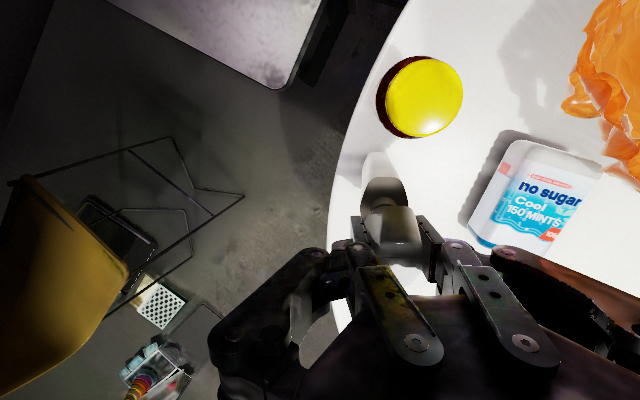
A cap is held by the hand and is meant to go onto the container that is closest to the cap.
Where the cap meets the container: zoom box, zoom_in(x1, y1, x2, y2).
zoom_in(320, 170, 460, 310)
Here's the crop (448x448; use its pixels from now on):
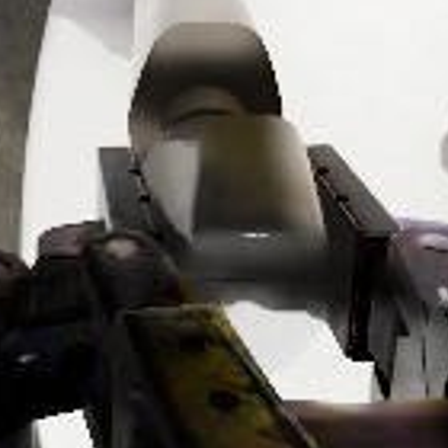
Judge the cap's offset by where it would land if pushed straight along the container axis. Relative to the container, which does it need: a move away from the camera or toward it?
toward
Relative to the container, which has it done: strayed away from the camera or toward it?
away
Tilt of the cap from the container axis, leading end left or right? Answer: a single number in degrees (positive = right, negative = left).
-1
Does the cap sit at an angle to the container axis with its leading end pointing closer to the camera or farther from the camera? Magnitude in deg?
27° closer
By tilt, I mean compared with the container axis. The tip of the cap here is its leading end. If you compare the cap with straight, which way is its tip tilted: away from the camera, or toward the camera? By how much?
Toward the camera, 27 degrees
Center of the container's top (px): (210, 149)
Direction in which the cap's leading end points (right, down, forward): [0.01, -0.71, 0.70]
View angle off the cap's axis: 53°
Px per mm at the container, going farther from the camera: 4.7
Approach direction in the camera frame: [0.14, -0.34, 0.93]
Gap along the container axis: 19 mm
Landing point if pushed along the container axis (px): (210, 159)
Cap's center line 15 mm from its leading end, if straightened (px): (225, 242)
